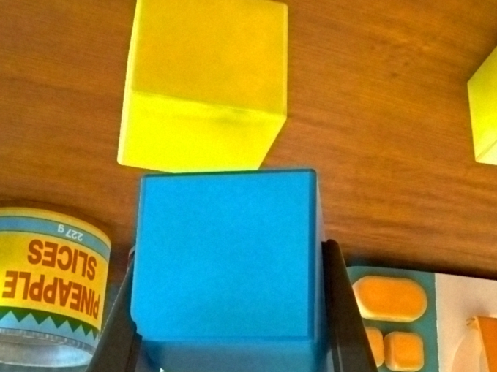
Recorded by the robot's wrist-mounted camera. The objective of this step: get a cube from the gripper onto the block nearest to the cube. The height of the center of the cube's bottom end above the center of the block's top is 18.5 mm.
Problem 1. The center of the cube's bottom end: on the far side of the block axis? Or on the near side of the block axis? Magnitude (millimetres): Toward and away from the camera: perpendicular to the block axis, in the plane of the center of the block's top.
10.6 mm to the near side
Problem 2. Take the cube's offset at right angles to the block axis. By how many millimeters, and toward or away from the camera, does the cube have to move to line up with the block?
10.6 mm away from the camera.
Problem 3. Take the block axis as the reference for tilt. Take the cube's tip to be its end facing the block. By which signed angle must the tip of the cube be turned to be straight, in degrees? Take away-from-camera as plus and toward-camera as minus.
+2°
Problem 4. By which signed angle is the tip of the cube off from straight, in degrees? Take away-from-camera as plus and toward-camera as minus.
-2°
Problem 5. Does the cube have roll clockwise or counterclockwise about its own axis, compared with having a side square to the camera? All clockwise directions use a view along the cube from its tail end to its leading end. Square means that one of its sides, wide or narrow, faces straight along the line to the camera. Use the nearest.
Counterclockwise
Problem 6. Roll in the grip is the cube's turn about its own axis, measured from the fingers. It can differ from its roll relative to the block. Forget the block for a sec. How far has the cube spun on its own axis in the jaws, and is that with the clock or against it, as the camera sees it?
10 degrees against the clock
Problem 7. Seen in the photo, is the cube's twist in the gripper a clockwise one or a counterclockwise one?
It's a counterclockwise twist.
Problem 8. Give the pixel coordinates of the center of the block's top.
[196, 144]
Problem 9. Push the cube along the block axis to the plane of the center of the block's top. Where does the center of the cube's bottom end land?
[244, 119]
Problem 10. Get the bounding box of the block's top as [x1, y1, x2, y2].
[115, 90, 288, 186]
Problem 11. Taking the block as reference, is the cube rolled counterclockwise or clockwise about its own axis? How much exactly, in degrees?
22 degrees counterclockwise
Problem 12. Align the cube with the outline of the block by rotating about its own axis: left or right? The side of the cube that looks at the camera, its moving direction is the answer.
Right
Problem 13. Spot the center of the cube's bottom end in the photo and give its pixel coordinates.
[240, 204]
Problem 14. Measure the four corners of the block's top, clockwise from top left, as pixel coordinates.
[125, 90], [288, 118], [252, 186], [115, 166]
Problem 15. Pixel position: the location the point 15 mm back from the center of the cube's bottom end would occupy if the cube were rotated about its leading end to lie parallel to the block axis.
[237, 281]
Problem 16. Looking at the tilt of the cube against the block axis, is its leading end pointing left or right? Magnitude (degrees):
0 degrees
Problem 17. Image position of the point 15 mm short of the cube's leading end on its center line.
[237, 282]
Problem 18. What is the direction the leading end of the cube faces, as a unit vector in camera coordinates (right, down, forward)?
[0.02, -0.93, 0.37]
